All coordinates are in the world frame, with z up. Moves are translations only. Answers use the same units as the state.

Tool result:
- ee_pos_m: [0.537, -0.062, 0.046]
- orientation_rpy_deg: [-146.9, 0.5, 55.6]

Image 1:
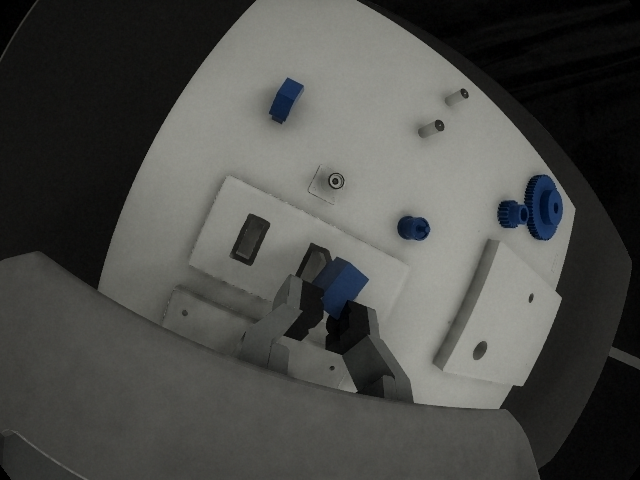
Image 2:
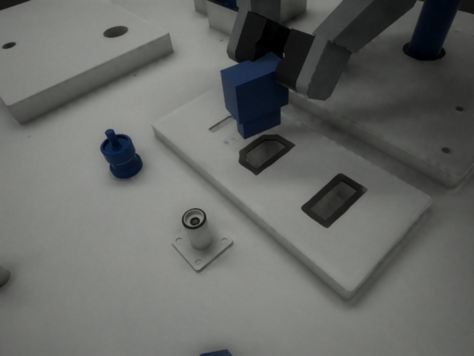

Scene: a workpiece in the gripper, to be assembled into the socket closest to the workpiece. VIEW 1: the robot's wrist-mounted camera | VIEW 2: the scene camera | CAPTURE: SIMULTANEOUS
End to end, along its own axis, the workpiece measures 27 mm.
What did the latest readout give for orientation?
[-146.9, 0.5, 55.6]
